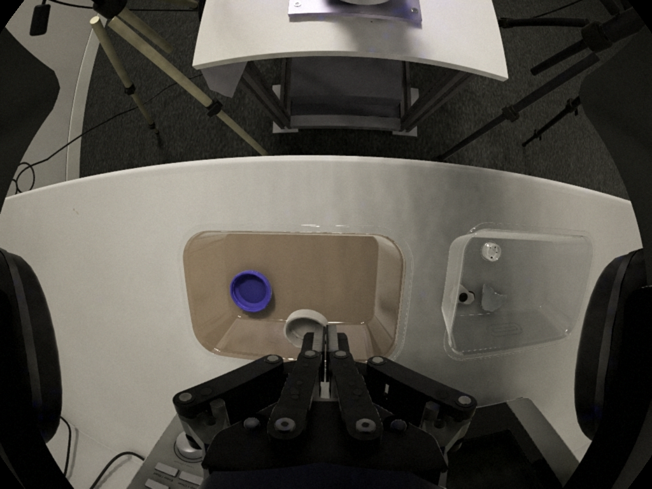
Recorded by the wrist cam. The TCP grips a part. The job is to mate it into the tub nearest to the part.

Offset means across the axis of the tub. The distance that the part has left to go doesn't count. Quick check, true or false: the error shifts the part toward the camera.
False
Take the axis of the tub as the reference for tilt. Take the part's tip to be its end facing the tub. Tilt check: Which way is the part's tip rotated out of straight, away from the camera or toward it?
The tip is rotated 12° toward the camera.
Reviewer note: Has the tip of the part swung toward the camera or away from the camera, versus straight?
The tip has swung 12° toward the camera.
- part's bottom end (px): (307, 326)
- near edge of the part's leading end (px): (313, 310)
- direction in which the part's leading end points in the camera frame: [0.10, -0.37, 0.92]
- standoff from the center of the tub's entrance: 6.8 mm
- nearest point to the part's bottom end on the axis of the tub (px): (285, 308)
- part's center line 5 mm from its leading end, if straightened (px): (307, 329)
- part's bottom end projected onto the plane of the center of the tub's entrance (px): (308, 322)
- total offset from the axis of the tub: 20.1 mm
